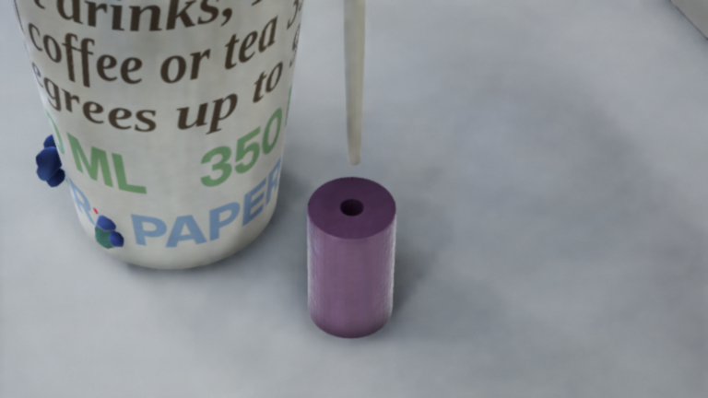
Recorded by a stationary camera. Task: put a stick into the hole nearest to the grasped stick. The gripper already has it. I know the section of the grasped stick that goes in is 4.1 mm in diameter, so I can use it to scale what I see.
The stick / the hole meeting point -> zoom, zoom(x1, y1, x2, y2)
zoom(280, 80, 440, 240)
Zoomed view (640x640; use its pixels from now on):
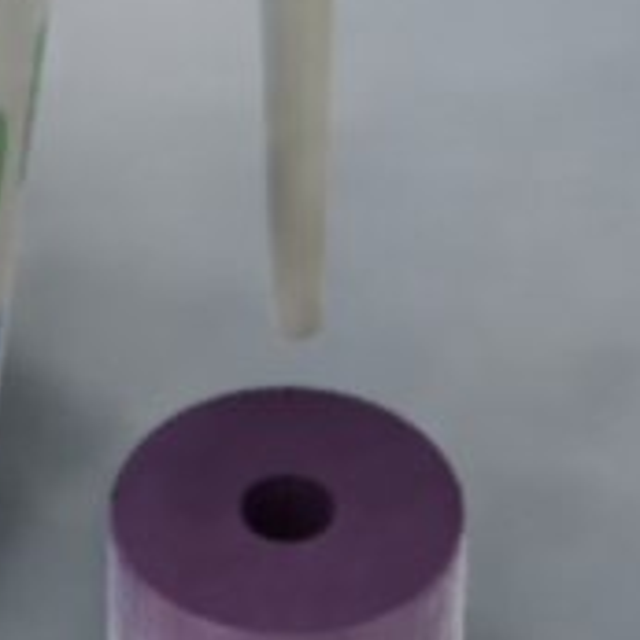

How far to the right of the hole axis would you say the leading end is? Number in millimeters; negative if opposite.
0.4

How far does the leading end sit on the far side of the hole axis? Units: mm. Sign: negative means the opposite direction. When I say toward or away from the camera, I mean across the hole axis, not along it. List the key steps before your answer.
Leading end at (296, 326), hole at (287, 508)
Gap along the axis ≈ 6.3 mm
Pushed straight in, it lands at (295, 397)
Its miss has a component of 111.1 px to the far side
Scale that way ≈ 11.02 px/mm
Offset = 111.1 / 11.02 = 10.1 mm
=> 10.1

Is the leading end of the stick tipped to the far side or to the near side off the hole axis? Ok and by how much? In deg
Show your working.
Leading end at (296, 326)
20 mm back along its center line: (297, 95)
If it were straight, that would be at (301, 91)
The difference has a component of 4.4 px to the near side
At about 10.81 px/mm, that's 4.4 / 10.81 = 0.4 mm
Its rear end leans asin(0.4 / 20) = 1° that way, so its leading end points to the far side
=> 1 degree to the far side
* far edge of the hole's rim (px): (288, 474)
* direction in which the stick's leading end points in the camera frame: [0.00, 0.69, 0.72]
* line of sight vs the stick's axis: 45 degrees
